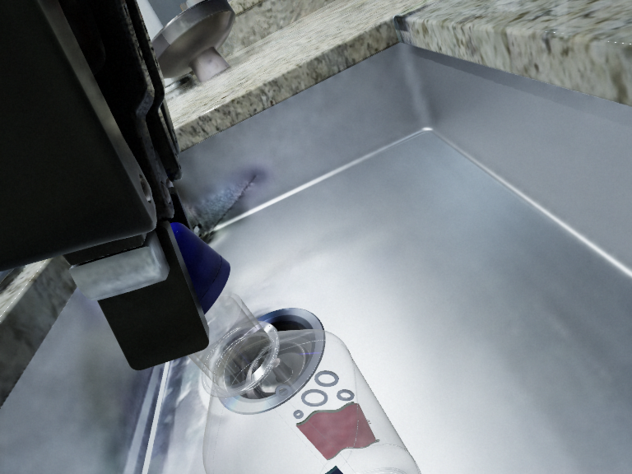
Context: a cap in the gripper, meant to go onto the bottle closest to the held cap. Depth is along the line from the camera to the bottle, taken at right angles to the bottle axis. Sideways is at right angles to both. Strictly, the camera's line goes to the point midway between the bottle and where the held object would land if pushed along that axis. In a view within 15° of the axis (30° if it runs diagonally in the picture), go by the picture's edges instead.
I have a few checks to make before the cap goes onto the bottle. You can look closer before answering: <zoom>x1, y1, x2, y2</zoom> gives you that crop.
<zoom>140, 240, 290, 390</zoom>
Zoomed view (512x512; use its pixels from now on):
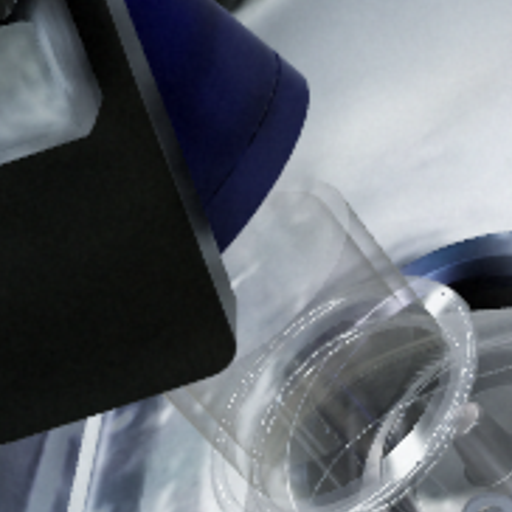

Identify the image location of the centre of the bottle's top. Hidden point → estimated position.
(236, 272)

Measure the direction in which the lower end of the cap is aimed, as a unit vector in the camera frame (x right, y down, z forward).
[0.62, 0.65, 0.43]

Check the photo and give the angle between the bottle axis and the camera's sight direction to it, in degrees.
58 degrees

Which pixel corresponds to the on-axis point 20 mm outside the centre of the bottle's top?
(117, 131)

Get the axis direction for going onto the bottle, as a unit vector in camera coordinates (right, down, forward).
[0.41, 0.75, 0.52]

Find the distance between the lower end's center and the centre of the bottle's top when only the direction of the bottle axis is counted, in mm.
10.7 mm

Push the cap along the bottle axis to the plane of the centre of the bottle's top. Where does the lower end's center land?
(252, 273)

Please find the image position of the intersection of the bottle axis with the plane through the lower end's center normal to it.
(175, 199)

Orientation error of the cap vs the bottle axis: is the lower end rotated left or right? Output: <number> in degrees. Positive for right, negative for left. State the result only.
+11

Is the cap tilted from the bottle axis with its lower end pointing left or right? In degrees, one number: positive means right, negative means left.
+11

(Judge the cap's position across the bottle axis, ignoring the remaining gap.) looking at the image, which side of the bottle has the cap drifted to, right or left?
right

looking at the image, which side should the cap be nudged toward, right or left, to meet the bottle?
left

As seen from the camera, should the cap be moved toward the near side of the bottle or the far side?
far

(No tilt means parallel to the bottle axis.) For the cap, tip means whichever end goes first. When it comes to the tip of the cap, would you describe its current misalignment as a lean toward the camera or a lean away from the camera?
Toward

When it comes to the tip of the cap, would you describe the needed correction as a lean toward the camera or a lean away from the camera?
Away

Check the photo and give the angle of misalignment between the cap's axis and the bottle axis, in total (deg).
14 degrees
